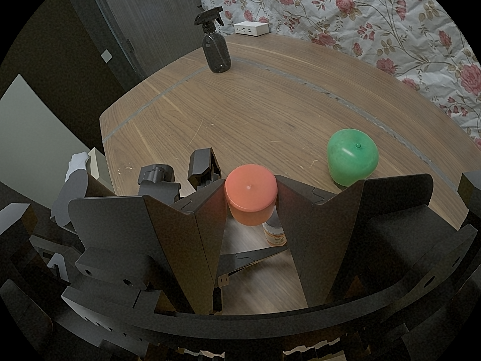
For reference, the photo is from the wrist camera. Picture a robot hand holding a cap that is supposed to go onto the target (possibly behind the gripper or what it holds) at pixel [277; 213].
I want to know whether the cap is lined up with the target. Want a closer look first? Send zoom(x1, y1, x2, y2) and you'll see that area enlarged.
zoom(210, 150, 320, 260)
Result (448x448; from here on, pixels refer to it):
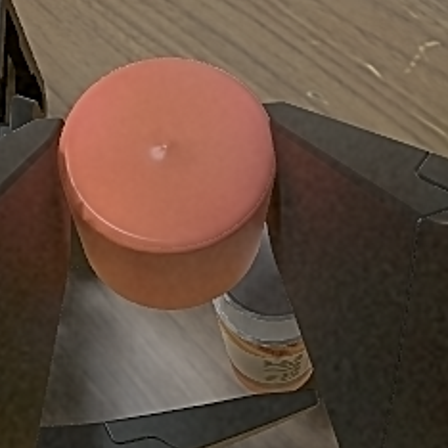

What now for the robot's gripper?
Swing the cap's tail end 6° left, pivoting on its bottom. Shift the cap 16.1 mm right and 1.6 mm away from the camera. Then slide it straight on.
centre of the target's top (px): (274, 257)
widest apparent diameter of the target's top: 130 px
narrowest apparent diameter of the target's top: 122 px
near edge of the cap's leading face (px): (183, 309)
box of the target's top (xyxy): [209, 197, 339, 320]
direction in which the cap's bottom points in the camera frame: [0.08, 0.49, 0.87]
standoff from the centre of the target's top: 30.3 mm
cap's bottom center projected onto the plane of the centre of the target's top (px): (191, 280)
